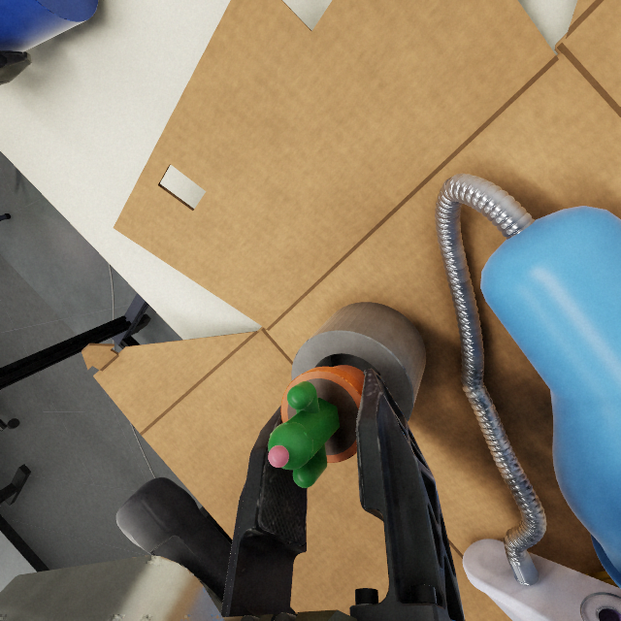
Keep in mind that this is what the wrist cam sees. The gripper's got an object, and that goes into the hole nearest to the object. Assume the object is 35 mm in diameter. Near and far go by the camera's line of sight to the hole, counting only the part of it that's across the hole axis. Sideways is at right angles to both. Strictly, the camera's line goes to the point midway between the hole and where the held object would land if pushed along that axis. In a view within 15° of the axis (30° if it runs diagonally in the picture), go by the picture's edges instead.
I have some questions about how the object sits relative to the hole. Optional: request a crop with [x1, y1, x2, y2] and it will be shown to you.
[180, 310, 460, 590]
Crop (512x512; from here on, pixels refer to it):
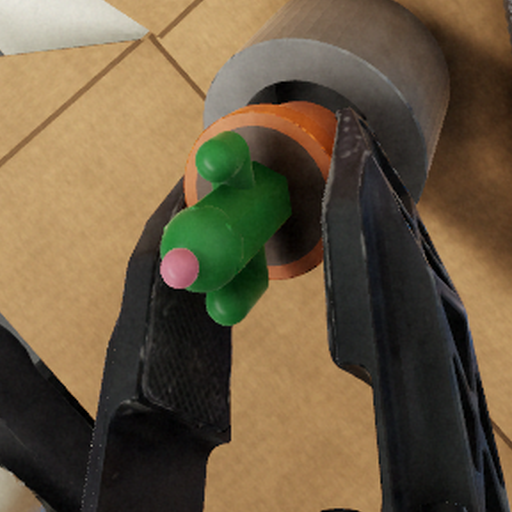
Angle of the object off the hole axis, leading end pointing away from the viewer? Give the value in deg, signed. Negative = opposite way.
14.4
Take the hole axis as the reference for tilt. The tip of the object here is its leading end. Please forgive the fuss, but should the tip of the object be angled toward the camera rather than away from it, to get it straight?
Yes
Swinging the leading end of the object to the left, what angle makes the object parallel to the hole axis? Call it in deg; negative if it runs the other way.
7.0
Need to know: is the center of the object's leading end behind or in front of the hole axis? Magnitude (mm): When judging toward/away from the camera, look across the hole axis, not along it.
0 mm
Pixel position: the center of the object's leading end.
(304, 156)
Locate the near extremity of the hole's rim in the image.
(339, 93)
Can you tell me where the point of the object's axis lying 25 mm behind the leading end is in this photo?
(266, 189)
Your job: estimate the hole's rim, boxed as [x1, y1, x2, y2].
[239, 80, 380, 209]
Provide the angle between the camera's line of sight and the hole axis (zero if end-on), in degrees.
37.2
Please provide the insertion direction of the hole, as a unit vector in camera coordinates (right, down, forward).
[0.40, -0.34, 0.85]
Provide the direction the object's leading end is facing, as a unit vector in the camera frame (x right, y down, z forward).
[0.40, -0.07, 0.91]
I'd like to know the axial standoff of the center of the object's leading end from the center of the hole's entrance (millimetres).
4
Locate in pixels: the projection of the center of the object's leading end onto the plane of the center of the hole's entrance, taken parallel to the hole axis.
(309, 147)
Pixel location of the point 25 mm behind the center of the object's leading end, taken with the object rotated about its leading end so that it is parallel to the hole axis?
(266, 219)
